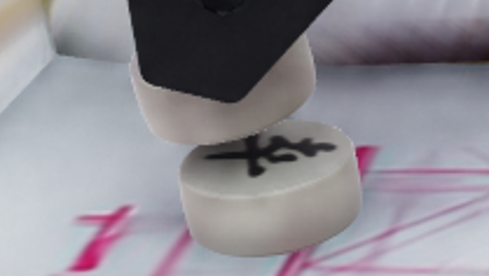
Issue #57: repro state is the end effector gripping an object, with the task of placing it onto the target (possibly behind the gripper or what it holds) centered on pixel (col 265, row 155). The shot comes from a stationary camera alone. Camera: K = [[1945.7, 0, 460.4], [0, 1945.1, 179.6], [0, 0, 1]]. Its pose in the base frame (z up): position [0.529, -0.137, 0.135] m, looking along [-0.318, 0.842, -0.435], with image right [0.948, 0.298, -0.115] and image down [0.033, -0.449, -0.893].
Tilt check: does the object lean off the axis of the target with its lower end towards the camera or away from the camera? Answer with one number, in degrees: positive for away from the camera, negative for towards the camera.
+3

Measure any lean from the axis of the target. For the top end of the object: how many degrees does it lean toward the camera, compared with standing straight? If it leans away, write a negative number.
+3°

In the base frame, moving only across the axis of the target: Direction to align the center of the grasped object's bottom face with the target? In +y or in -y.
-y

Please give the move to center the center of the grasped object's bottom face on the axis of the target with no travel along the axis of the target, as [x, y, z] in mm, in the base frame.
[6.6, -5.4, 0.0]

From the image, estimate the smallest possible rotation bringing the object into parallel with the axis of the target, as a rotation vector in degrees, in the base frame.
[-5, 4, 0]

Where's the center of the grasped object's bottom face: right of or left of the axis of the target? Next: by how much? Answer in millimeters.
Left, 3 mm

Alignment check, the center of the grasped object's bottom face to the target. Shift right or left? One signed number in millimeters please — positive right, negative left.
+3

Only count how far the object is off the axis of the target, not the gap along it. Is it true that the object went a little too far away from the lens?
Yes

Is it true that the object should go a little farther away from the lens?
No

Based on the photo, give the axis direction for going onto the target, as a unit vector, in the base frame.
[0.00, 0.00, -1.00]

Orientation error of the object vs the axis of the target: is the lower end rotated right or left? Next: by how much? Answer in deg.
Right, 6°

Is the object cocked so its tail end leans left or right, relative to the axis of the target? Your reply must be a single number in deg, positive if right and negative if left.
-6
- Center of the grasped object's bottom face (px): (232, 102)
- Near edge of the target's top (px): (272, 192)
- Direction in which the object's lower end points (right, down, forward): [0.21, 0.85, 0.49]

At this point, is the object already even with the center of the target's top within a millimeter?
No
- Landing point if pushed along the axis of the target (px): (239, 138)
